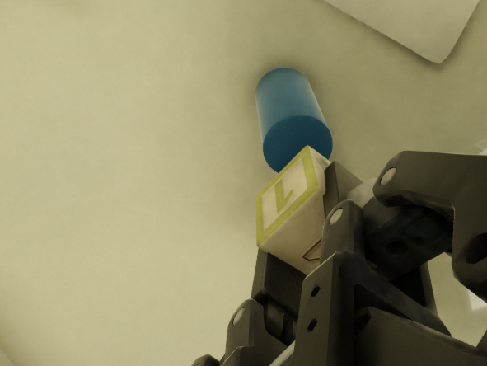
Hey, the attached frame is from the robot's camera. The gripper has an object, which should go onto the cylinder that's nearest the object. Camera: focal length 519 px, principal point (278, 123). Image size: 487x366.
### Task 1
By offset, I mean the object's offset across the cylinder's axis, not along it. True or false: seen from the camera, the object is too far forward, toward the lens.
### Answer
False
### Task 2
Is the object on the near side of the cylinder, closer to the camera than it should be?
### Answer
No
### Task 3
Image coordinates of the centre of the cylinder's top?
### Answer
(298, 147)
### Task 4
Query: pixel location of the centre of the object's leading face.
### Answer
(310, 192)
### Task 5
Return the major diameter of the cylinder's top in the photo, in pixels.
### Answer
71 px
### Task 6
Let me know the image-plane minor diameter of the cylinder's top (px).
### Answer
61 px
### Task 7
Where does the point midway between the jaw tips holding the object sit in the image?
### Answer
(318, 215)
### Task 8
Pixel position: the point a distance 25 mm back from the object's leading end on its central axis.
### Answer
(319, 232)
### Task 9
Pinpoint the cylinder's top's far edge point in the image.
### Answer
(306, 177)
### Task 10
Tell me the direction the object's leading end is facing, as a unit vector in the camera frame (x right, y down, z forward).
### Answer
[-0.07, -0.41, 0.91]
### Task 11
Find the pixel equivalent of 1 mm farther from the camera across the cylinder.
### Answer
2.2
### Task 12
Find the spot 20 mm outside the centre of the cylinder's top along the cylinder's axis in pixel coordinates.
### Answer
(305, 172)
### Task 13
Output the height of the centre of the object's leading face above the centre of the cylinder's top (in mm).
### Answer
21.8 mm
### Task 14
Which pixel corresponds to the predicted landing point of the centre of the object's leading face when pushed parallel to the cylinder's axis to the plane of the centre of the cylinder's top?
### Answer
(302, 164)
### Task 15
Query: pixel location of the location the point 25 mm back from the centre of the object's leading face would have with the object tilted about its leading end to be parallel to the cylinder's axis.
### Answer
(321, 233)
